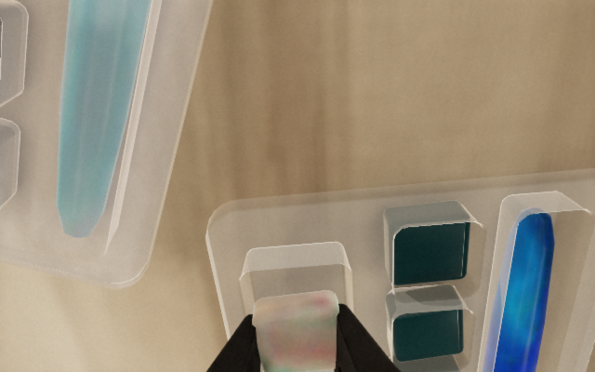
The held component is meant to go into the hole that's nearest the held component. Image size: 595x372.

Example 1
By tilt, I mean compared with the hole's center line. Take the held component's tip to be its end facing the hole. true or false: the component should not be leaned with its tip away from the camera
true

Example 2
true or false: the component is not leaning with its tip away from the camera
false

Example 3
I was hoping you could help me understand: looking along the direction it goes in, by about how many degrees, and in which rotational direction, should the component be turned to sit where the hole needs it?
3° clockwise

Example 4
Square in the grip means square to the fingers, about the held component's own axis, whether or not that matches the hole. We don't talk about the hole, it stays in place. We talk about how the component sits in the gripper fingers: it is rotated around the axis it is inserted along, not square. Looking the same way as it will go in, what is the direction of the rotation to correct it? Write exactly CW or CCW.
CW

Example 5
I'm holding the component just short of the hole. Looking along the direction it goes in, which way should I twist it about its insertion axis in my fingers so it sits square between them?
Clockwise

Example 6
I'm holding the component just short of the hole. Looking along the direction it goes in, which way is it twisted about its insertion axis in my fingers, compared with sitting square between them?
Counterclockwise
